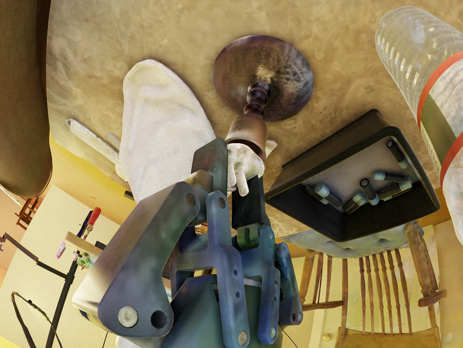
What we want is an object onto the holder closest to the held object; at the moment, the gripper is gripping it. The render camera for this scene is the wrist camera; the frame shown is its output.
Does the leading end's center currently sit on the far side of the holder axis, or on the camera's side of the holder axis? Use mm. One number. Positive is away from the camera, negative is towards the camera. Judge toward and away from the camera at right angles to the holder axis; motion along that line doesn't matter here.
5.1
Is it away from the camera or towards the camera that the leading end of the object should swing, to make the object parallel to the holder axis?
towards
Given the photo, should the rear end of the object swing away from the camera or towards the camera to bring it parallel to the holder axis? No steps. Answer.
away
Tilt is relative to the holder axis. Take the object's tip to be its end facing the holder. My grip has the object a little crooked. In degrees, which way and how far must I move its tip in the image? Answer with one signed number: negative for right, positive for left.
-21°
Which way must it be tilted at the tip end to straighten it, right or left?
right
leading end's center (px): (233, 167)
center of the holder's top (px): (243, 153)
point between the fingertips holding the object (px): (230, 163)
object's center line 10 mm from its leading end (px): (235, 179)
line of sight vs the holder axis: 49°
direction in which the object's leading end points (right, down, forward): [-0.16, -0.72, 0.67]
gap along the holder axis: 8.7 mm
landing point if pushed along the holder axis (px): (236, 157)
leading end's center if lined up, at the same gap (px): (240, 164)
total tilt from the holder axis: 23°
